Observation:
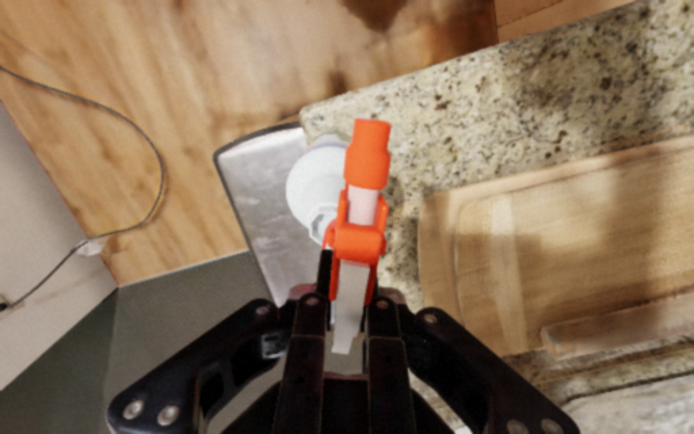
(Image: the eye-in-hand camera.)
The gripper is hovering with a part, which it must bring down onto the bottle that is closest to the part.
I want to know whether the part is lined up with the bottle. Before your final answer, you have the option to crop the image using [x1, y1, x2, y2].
[210, 140, 410, 340]
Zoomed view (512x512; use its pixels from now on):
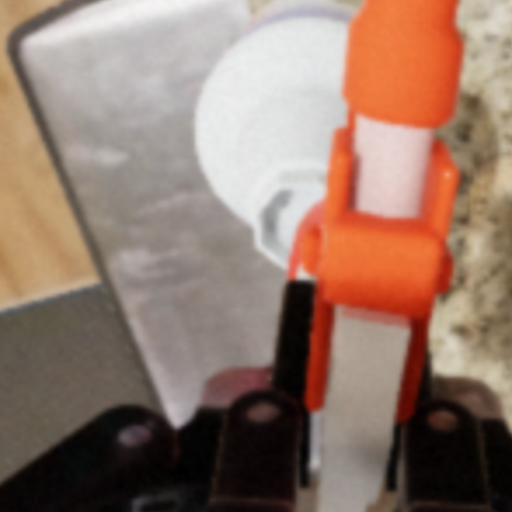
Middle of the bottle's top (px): (301, 227)
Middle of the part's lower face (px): (359, 251)
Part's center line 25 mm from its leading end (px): (357, 298)
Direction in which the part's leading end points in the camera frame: [0.02, -0.36, 0.93]
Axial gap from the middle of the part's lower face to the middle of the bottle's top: 22 mm
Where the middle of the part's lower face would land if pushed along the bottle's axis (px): (357, 218)

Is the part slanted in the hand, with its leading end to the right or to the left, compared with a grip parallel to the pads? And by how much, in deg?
1° right

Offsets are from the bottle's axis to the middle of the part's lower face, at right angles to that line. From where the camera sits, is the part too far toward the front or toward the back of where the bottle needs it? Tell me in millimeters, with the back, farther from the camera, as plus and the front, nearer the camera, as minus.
-3 mm

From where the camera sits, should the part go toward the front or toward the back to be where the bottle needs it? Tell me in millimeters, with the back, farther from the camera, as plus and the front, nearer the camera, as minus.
+3 mm

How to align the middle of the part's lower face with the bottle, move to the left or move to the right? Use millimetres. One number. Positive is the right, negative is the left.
-15

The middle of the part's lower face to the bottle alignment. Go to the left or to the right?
Left

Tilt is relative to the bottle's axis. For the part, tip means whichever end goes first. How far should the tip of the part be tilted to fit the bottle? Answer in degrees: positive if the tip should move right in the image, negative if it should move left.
-2°

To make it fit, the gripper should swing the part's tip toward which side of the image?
Left
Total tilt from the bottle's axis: 2°
